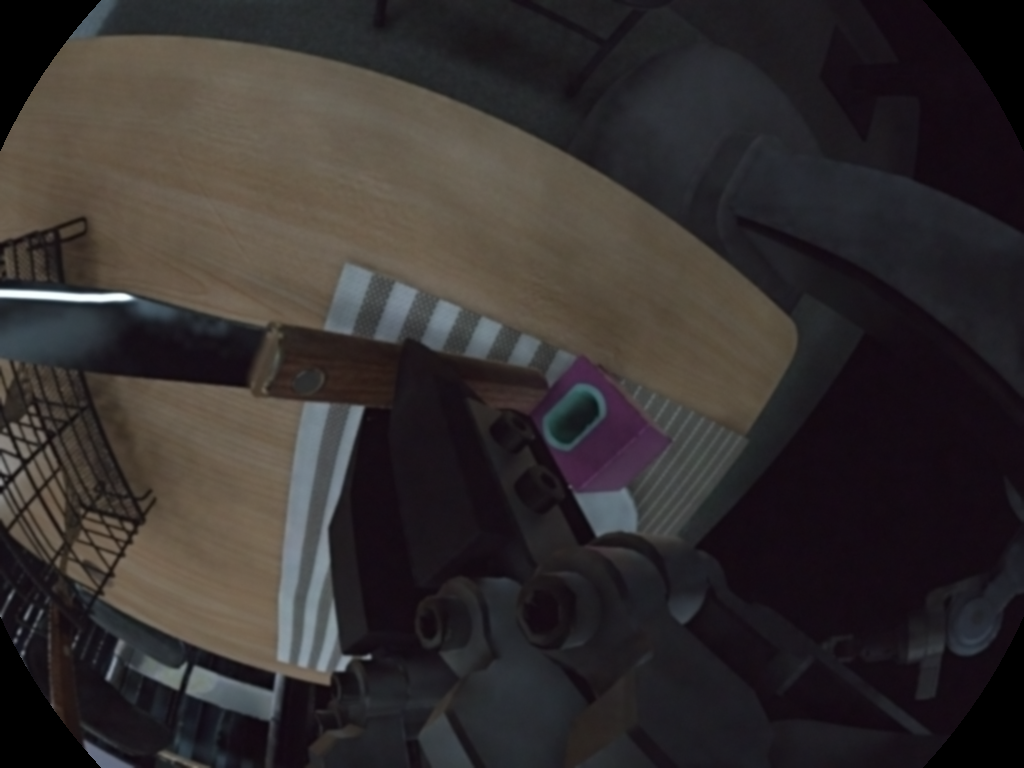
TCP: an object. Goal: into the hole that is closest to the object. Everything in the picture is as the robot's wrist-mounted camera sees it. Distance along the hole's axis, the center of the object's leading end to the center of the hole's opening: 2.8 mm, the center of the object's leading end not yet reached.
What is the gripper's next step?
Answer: Tilt the object's rear end 8.1° up in the image and 4.1° farther from the camera, pivoting on its leading end. Move the object 1.5 mm down in the image and 18.8 mm closer to the camera. Then slide it straight in.
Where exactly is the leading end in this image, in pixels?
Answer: (529, 393)
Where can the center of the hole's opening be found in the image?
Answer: (573, 416)
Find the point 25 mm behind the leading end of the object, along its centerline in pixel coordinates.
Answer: (491, 388)
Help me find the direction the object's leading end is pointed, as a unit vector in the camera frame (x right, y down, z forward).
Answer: [0.52, 0.08, 0.85]
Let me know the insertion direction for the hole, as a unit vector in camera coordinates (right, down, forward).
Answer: [0.52, 0.24, 0.82]
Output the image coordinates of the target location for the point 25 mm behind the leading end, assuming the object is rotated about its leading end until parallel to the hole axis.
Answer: (491, 375)
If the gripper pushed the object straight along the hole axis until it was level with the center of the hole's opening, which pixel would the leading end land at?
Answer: (533, 394)
